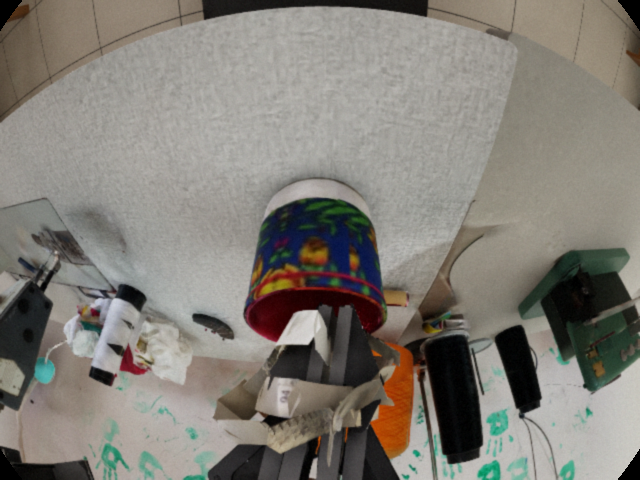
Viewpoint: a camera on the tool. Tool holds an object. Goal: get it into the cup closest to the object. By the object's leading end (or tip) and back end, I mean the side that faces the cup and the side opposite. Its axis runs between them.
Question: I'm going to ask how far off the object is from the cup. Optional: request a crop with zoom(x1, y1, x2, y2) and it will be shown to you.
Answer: zoom(150, 150, 440, 440)
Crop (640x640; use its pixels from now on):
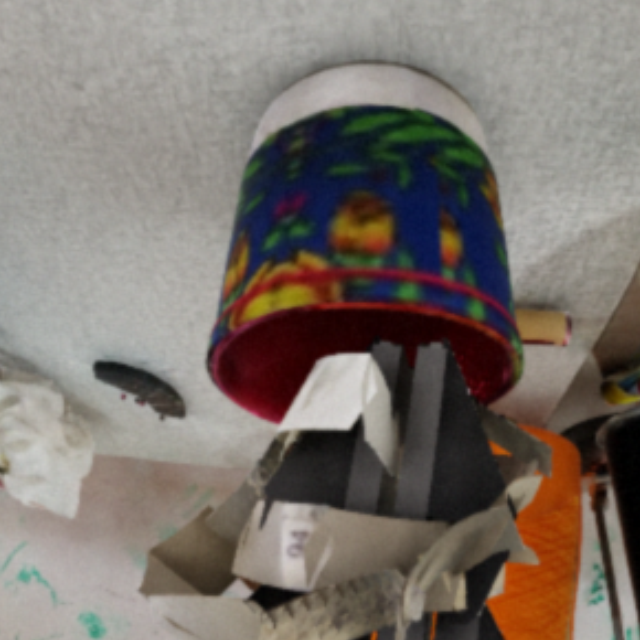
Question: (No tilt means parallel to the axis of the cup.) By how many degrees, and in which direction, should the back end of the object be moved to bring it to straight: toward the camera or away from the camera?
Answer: 5°, toward the camera
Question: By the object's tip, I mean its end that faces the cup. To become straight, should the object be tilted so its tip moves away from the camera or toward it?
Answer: It should be tilted so its tip moves away from the camera.
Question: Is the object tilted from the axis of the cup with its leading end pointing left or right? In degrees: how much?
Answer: 0 degrees
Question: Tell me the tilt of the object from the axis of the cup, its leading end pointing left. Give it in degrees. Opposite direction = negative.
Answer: 0
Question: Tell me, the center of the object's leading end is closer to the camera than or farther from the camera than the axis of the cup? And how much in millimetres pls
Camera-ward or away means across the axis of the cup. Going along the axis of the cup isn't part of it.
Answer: 13 mm closer
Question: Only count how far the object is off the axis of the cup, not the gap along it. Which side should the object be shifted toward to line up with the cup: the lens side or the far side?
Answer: the far side
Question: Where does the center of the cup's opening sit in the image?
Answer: (364, 382)
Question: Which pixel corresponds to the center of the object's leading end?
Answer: (398, 419)
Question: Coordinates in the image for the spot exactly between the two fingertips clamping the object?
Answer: (414, 374)
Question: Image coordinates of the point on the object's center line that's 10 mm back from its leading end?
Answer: (399, 462)
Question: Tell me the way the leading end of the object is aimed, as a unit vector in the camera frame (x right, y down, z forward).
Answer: [0.00, -0.77, 0.63]
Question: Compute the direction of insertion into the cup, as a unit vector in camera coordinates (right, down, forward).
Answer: [0.00, -0.72, 0.69]
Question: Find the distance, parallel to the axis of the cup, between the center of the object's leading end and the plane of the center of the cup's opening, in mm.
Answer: 16 mm
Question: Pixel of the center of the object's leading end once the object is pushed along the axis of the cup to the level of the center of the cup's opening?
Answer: (397, 357)
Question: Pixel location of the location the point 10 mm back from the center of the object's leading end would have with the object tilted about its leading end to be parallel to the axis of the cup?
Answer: (399, 461)
